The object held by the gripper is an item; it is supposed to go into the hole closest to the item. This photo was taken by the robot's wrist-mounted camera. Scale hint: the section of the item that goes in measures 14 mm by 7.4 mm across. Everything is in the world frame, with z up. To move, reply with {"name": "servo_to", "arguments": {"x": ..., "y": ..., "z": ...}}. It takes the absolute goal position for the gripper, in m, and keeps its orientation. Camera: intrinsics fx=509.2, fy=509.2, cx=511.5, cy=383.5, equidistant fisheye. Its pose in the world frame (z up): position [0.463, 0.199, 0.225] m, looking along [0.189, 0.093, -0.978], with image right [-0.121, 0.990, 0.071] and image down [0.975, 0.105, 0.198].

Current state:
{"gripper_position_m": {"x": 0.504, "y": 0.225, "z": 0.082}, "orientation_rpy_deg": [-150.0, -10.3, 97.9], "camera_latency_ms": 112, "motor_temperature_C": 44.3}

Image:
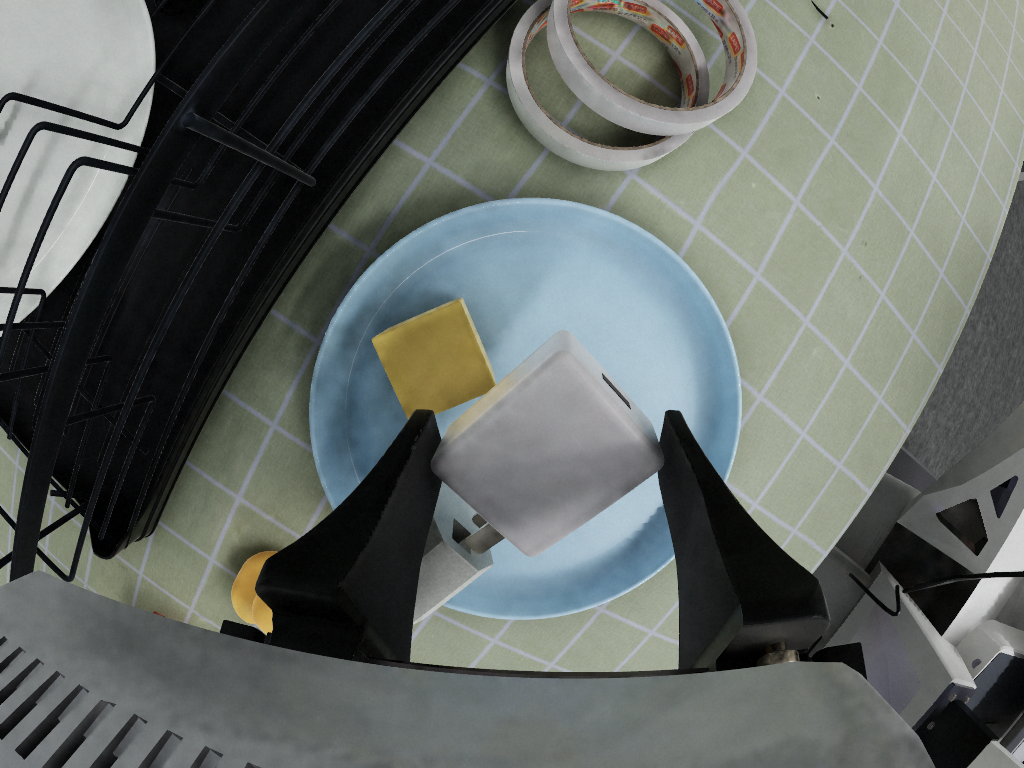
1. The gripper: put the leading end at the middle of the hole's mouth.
{"name": "servo_to", "arguments": {"x": 0.506, "y": 0.221, "z": 0.079}}
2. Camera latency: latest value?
112 ms
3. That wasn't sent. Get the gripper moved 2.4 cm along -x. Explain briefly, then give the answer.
Now at {"x": 0.504, "y": 0.225, "z": 0.082}
Move by {"x": -0.024, "y": 0.000, "z": 0.000}
x: 0.504 - 0.024 = 0.480
y: 0.225 + 0.000 = 0.225
z: 0.082 + 0.000 = 0.082
Final answer: {"name": "servo_to", "arguments": {"x": 0.480, "y": 0.225, "z": 0.082}}
